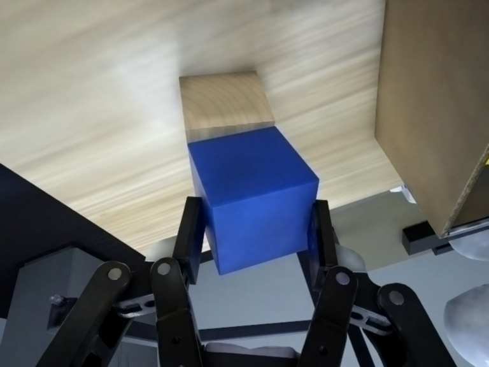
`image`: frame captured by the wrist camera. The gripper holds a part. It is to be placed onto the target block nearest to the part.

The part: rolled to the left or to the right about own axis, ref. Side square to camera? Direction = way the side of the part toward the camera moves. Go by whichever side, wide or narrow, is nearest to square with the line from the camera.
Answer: right
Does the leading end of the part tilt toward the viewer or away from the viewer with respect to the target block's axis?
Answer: away
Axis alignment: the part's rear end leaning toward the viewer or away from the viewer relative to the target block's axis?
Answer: toward
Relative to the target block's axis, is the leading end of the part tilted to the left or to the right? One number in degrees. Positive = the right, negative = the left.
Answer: -10
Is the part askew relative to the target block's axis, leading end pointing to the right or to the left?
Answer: left
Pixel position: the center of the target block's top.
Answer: (231, 156)
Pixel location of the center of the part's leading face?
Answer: (234, 170)
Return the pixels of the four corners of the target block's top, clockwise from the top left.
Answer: (184, 129), (276, 119), (267, 177), (193, 187)
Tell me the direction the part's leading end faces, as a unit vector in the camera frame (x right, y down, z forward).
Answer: [-0.33, -0.61, 0.72]
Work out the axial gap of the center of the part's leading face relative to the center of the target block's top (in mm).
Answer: 10.9 mm
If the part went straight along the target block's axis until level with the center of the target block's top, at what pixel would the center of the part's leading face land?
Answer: (231, 156)
